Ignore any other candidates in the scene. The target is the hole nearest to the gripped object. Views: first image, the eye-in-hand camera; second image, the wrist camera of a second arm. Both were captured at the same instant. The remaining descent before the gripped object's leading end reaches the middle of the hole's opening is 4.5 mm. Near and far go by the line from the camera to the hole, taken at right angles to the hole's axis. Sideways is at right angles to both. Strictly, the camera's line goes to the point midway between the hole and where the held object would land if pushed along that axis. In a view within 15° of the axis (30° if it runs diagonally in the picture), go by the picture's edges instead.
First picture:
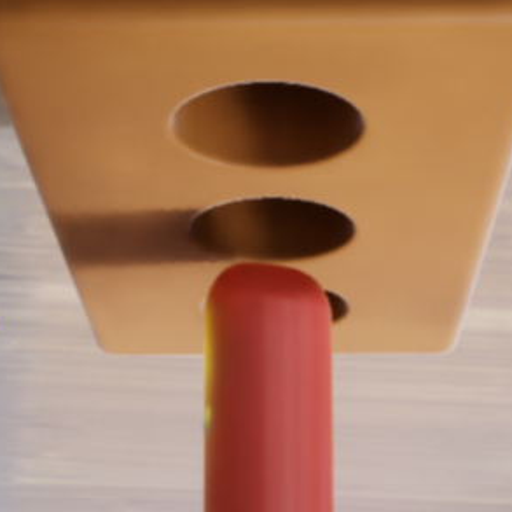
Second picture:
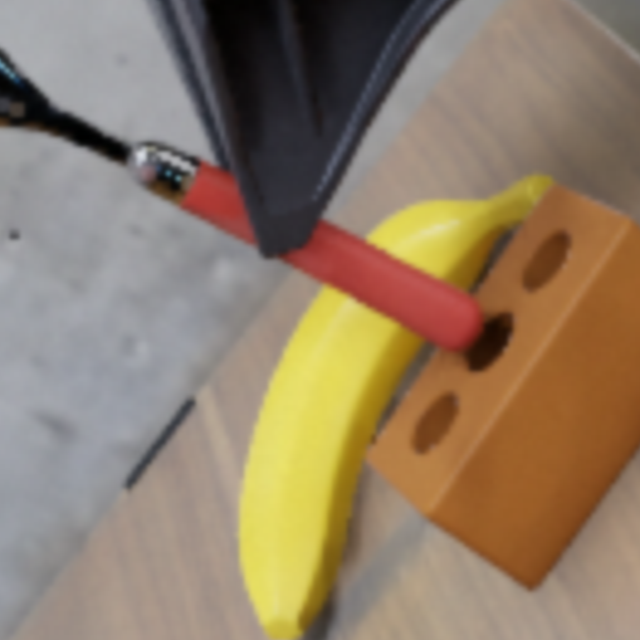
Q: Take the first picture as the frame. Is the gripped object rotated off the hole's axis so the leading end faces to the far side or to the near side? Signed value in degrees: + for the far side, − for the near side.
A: -6
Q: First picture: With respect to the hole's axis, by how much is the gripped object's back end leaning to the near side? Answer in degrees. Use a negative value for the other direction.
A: -6
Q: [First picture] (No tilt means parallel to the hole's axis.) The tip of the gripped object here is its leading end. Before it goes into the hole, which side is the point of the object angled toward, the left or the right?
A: It's angled toward the right.
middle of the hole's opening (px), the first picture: [271, 231]
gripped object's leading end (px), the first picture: [267, 267]
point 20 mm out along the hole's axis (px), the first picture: [272, 395]
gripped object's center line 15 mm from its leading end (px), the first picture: [257, 394]
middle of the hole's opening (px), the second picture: [490, 342]
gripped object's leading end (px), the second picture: [476, 333]
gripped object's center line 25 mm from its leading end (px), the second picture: [396, 287]
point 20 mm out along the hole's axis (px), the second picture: [432, 300]
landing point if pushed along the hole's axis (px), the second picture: [488, 342]
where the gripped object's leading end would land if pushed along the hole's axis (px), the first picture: [267, 232]
